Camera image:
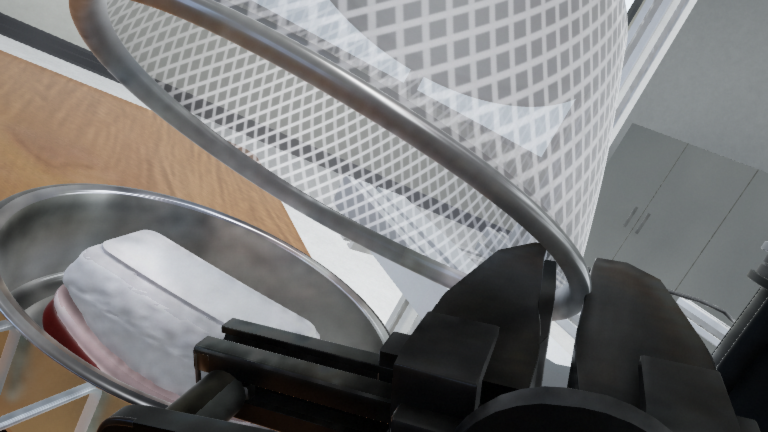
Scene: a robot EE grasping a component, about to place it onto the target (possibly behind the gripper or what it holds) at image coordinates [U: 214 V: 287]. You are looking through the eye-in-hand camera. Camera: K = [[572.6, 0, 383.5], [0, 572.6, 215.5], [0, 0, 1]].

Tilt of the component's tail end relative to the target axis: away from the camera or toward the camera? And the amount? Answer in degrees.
away, 23°

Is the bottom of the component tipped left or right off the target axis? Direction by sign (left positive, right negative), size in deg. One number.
+5

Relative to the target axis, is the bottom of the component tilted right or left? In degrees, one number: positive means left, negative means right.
+5

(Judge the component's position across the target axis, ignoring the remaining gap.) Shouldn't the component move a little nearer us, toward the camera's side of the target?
No

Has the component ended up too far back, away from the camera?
No

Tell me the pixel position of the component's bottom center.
(325,193)

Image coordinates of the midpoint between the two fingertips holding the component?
(566,312)

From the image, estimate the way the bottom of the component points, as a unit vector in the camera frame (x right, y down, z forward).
[-0.49, 0.85, -0.20]

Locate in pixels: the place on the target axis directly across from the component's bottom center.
(274,162)

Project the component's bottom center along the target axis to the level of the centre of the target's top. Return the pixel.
(261,319)
